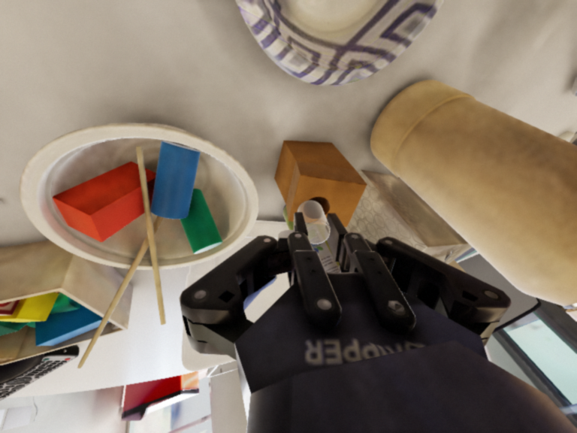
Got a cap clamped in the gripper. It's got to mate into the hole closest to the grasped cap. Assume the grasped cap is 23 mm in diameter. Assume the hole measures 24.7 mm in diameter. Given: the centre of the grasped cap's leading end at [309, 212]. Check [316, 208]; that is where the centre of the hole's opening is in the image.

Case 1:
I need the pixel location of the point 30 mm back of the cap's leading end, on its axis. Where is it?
[315, 228]

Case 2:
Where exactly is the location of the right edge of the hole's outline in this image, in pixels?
[329, 204]

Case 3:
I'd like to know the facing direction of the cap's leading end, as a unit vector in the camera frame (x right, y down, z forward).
[-0.05, -0.44, 0.90]

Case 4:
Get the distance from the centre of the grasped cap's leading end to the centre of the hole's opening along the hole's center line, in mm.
4.8 mm

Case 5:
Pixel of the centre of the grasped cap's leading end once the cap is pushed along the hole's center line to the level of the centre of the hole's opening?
[309, 209]

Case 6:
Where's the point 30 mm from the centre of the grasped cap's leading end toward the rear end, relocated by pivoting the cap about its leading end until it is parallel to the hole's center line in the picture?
[316, 234]

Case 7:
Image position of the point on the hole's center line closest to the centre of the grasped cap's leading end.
[317, 211]

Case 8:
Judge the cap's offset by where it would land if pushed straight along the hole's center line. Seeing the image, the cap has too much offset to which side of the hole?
The left

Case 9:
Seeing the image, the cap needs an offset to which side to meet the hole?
The right

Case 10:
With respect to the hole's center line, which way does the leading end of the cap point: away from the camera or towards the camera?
Away
